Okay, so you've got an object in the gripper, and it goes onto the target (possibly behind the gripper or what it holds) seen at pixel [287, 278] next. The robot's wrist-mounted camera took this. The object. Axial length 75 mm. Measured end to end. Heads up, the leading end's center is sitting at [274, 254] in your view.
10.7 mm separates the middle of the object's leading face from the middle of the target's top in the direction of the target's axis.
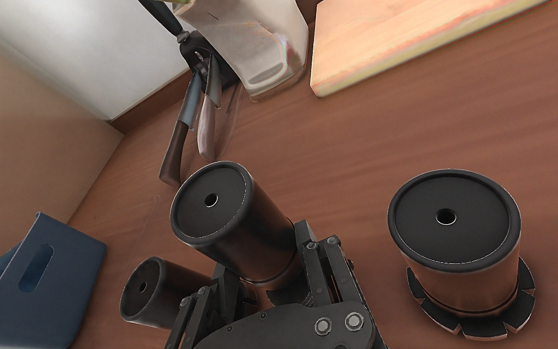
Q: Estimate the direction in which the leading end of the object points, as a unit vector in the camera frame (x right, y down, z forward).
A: [0.36, 0.55, 0.75]
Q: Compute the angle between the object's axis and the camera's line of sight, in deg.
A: 28.8
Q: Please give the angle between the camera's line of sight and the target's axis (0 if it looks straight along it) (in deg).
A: 35.4
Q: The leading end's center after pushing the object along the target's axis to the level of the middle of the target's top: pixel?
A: [283, 259]
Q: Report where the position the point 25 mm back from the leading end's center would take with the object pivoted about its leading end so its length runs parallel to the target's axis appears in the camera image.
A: [250, 239]
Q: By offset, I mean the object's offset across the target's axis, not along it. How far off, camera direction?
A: 9.9 mm too far from the camera.
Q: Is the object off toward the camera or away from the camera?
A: away from the camera
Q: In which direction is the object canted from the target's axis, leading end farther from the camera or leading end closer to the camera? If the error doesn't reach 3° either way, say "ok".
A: farther
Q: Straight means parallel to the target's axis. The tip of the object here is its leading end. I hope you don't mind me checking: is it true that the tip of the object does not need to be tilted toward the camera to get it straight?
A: No
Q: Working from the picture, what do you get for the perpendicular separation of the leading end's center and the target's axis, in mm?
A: 13.2
